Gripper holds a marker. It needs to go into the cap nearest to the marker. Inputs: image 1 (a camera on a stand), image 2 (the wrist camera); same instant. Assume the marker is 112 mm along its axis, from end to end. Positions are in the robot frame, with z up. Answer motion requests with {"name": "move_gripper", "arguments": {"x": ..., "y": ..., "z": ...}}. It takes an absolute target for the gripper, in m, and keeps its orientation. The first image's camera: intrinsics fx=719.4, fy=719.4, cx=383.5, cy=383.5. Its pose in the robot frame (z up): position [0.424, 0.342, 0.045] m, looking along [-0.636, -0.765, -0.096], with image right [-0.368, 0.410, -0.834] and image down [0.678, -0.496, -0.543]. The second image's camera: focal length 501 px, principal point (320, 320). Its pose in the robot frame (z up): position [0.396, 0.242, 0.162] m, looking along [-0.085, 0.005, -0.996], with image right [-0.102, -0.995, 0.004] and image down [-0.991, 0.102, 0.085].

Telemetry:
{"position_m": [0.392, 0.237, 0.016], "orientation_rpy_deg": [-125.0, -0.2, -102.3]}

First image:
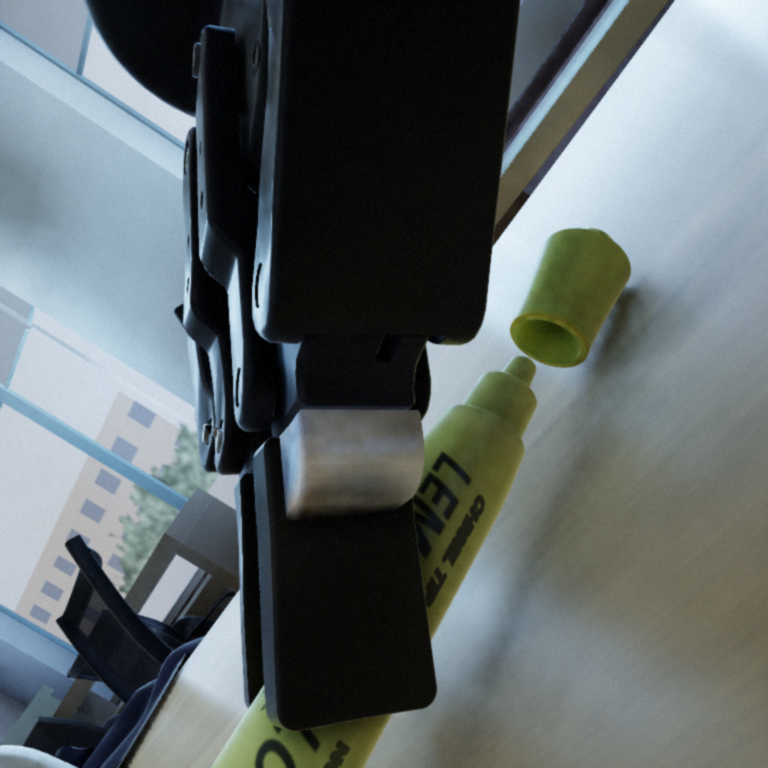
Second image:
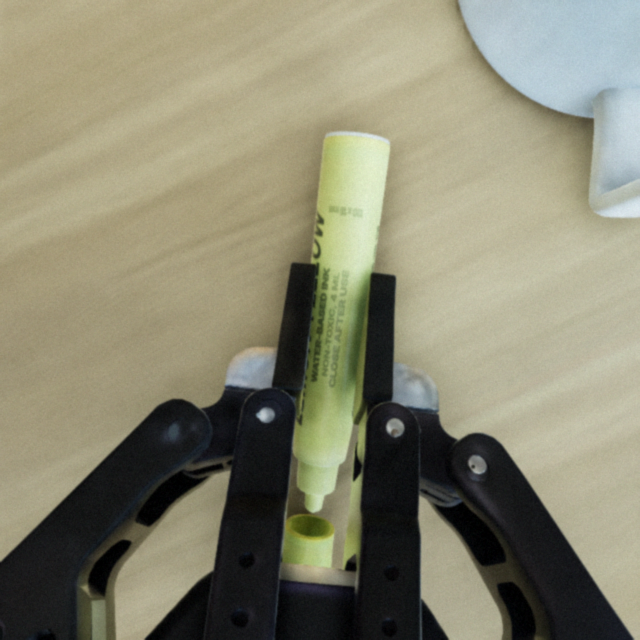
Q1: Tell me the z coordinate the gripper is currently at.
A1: 0.016

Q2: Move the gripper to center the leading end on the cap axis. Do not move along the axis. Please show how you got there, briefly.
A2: Now at [0.392, 0.237, 0.016]
Move by [0.000, 0.000, -0.002]
x: 0.392 + 0.000 = 0.392
y: 0.237 + 0.000 = 0.237
z: 0.016 - 0.002 = 0.014
Answer: {"name": "move_gripper", "arguments": {"x": 0.392, "y": 0.237, "z": 0.014}}
